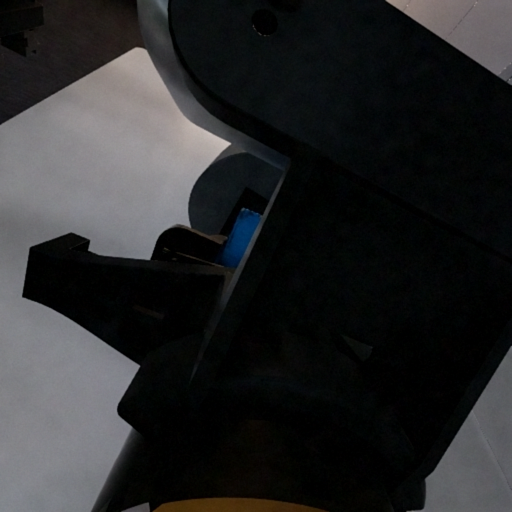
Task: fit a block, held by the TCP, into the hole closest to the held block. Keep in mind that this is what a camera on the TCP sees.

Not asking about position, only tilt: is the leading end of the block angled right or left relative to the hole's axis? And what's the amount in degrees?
1 degree right
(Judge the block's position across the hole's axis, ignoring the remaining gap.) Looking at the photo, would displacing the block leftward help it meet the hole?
Yes
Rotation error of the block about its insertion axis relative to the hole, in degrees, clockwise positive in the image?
-6
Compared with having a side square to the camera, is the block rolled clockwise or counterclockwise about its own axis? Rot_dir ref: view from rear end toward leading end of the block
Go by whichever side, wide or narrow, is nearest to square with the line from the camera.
clockwise
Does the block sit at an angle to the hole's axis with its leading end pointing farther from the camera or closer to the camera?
closer
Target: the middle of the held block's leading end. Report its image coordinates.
(265, 239)
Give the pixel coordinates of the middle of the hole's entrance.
(260, 230)
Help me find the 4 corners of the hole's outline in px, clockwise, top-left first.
(246, 186), (308, 224), (271, 265), (218, 235)
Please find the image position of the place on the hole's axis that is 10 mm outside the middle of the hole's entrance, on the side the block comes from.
(257, 238)
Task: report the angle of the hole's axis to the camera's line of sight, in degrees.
37
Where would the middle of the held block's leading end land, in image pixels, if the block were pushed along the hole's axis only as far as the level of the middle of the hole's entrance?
(267, 231)
